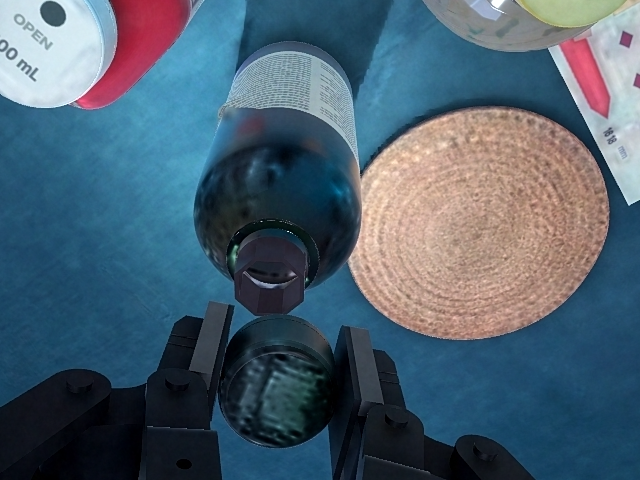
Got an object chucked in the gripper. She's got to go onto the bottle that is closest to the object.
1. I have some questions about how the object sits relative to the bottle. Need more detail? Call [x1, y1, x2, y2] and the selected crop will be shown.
[130, 150, 420, 440]
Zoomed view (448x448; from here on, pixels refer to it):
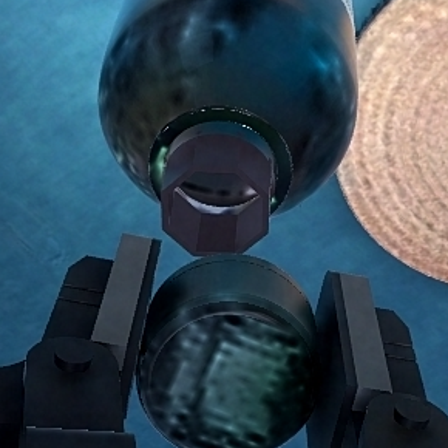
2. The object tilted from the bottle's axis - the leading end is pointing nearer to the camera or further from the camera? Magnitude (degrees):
further, 13 degrees
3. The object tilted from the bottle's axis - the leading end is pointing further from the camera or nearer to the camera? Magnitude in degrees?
further, 13 degrees
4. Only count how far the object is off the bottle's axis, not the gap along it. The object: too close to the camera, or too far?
Too close
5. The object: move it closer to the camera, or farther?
Farther
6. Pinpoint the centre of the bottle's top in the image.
(215, 213)
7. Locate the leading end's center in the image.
(230, 331)
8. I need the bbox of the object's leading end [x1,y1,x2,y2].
[144, 252, 315, 408]
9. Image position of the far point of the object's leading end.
(222, 407)
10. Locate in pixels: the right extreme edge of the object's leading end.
(315, 339)
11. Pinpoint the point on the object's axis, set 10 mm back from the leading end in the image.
(229, 359)
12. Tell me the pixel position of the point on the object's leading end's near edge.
(238, 252)
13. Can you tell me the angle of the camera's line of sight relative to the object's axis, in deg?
26 degrees
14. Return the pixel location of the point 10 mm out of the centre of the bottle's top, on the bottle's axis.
(212, 240)
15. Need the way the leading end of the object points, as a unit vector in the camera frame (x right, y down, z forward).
[-0.04, -0.28, 0.96]
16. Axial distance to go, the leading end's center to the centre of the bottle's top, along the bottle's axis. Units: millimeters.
45.2 mm
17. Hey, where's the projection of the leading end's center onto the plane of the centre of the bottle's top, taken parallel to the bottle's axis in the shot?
(242, 191)
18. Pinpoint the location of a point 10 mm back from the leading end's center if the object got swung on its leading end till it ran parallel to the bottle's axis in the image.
(226, 370)
